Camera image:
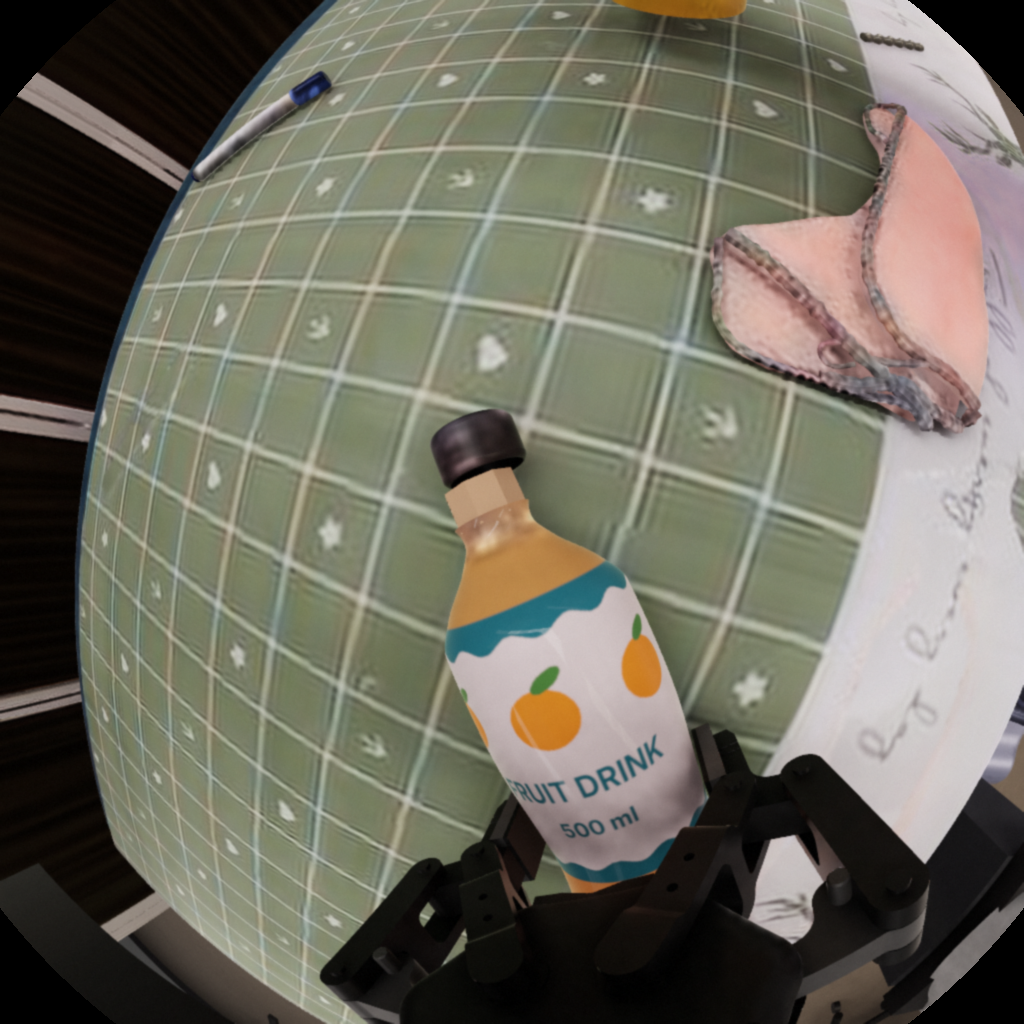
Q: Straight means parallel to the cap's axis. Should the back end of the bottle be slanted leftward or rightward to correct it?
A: It should be slanted leftward.

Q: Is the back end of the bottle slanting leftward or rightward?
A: It slants rightward.

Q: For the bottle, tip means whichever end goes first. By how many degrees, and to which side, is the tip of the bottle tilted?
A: 3° to the left

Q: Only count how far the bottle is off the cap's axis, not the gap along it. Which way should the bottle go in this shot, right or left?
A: It should go right.

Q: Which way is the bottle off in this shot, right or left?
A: It's off to the left.

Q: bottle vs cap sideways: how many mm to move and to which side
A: 4 mm, right
